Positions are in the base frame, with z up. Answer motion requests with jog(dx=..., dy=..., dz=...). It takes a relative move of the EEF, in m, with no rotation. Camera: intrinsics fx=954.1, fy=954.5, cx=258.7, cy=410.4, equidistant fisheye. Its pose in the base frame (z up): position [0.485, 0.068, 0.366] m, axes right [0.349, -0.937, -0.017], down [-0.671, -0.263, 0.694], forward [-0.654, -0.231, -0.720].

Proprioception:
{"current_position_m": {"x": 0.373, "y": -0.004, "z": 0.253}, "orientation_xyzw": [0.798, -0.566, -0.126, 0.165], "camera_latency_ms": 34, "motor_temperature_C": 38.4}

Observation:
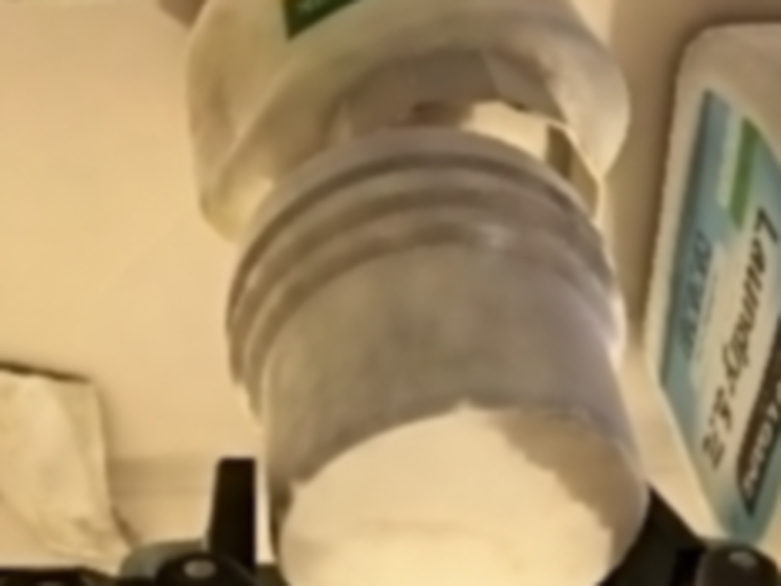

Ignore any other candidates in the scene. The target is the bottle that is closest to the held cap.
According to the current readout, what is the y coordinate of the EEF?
-0.004 m
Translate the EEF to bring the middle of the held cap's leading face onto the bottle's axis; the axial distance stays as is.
jog(dx=0.003, dy=-0.014, dz=0.000)
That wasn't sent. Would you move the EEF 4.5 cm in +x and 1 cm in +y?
jog(dx=0.045, dy=0.010, dz=0.000)
